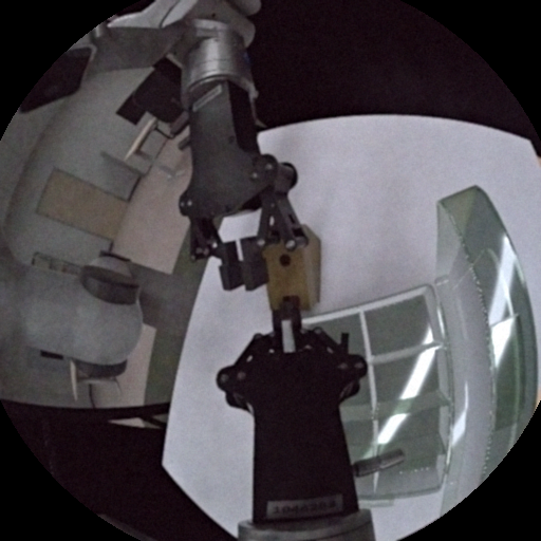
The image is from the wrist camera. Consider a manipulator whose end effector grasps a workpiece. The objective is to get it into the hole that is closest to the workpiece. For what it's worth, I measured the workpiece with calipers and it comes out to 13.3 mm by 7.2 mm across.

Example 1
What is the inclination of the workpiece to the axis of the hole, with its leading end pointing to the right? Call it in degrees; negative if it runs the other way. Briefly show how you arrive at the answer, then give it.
Leading end at (284,305)
20 mm back along its center line: (286,316)
If it were straight, that would be at (275,313)
The difference has a component of 9.9 px to the right
At about 1.12 px/mm, that's 9.9 / 1.12 = 8.8 mm
Its back end leans asin(8.8 / 20) = 26° that way, so its leading end points to the left
Answer: -26
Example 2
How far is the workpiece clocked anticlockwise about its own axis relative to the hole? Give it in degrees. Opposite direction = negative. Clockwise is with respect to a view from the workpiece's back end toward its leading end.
-4
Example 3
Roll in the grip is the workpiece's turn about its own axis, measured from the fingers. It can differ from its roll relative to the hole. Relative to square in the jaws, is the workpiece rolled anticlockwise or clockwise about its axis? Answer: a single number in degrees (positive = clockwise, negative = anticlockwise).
-2
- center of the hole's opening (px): (291,301)
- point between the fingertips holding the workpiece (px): (286,316)
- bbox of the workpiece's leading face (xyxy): [277, 301, 292, 309]
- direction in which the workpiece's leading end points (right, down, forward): [0.01, -0.29, 0.96]
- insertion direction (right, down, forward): [0.45, -0.20, 0.87]
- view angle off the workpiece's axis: 27 degrees
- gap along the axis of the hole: 9.7 mm
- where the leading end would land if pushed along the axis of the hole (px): (288,302)
